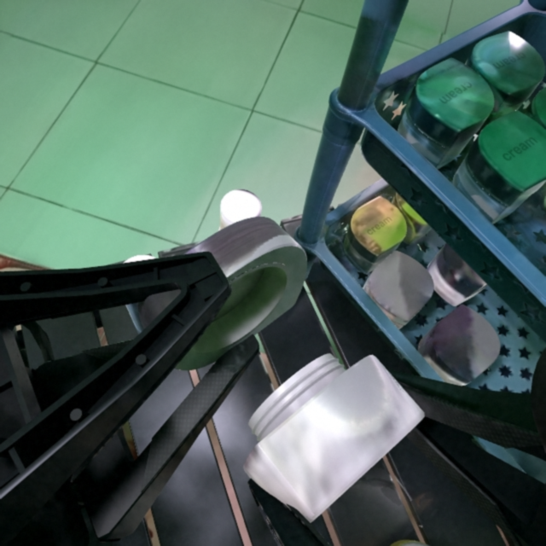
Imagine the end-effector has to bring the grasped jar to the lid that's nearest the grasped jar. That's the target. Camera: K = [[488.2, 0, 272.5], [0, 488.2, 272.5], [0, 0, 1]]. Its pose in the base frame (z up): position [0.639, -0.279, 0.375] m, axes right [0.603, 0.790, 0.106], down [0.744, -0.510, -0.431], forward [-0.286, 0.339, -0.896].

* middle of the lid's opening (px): (240, 311)
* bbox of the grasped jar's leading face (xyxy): [248, 353, 331, 426]
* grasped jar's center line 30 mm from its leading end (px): (353, 466)
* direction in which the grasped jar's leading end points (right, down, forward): [-0.62, -0.69, 0.36]
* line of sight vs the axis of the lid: 66°
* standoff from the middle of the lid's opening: 25 mm
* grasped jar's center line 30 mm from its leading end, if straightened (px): (353, 466)
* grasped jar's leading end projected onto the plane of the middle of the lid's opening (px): (246, 335)
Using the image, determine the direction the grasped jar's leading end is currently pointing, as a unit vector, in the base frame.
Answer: [-1.00, -0.02, -0.09]
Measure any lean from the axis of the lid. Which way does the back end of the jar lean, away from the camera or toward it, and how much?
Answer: Away from the camera, 3 degrees.
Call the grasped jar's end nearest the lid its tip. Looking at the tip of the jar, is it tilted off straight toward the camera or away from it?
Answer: Toward
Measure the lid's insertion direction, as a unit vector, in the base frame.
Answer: [-0.99, 0.00, -0.15]
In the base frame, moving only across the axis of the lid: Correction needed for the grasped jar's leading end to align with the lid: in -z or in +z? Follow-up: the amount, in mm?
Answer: +z, 19 mm
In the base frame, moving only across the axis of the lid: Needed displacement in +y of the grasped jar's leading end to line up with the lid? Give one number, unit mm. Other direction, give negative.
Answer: -2
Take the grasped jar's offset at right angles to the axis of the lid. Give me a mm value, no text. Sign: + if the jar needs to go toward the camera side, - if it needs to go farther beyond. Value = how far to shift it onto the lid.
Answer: 19
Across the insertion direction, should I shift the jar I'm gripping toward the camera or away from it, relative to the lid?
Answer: I should shift it toward the camera.
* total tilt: 3°
